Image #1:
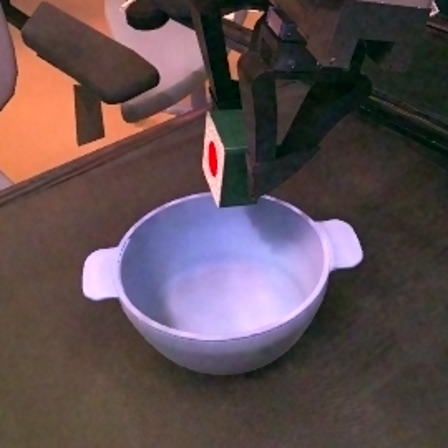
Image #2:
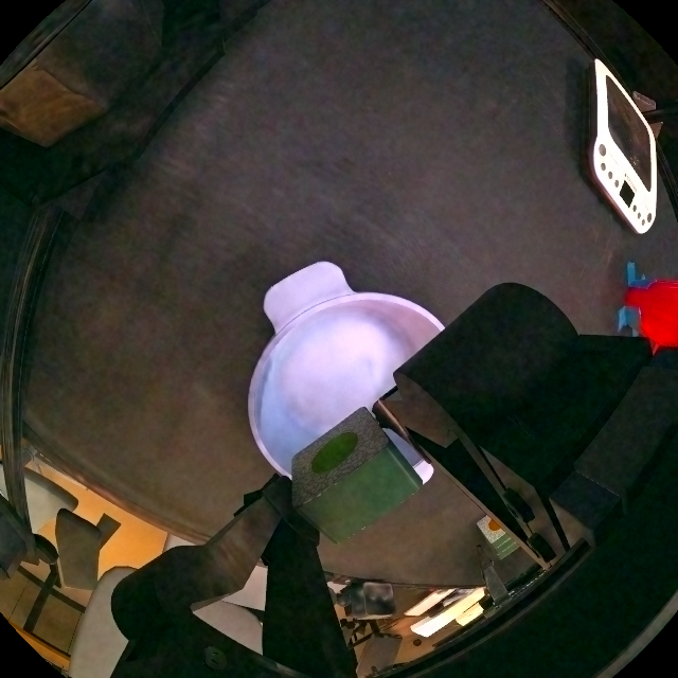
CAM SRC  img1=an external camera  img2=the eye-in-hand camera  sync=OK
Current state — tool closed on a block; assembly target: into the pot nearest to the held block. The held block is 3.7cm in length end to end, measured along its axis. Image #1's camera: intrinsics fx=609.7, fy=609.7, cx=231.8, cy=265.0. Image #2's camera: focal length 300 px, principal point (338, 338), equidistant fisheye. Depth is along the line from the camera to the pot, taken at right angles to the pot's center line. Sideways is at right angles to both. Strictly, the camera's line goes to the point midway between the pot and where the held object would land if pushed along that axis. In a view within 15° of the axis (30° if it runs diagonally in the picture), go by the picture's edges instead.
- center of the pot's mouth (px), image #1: (220, 255)
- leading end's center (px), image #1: (228, 187)
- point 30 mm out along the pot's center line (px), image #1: (216, 213)
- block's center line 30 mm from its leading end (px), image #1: (234, 139)
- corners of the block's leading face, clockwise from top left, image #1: (202, 168), (238, 165), (257, 206), (218, 210)
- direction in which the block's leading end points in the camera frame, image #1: [-0.10, 0.70, 0.70]
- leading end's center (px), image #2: (342, 449)
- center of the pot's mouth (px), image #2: (365, 409)
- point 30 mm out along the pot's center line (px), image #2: (381, 440)
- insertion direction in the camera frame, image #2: [-0.17, -0.24, 0.95]
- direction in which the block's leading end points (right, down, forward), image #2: [-0.14, -0.09, 0.99]
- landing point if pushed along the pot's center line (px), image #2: (330, 411)
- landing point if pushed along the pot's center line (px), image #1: (232, 235)
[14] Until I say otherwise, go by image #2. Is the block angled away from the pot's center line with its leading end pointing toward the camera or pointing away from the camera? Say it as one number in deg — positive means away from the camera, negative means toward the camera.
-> 9
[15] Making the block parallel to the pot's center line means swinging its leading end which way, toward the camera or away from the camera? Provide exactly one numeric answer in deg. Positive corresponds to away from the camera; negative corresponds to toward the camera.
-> -9
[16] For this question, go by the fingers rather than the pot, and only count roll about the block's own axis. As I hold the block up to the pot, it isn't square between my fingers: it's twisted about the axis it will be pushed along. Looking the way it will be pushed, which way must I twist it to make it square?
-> Counterclockwise
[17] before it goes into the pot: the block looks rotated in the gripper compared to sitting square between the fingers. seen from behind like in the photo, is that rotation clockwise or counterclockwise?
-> clockwise
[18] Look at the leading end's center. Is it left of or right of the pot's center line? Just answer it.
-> left
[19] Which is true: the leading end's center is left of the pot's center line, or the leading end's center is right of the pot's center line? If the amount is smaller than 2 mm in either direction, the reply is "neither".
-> left
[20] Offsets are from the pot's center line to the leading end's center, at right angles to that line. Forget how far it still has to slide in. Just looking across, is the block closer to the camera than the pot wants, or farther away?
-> closer
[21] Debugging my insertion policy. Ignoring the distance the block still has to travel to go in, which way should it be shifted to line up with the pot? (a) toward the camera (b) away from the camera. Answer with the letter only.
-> b
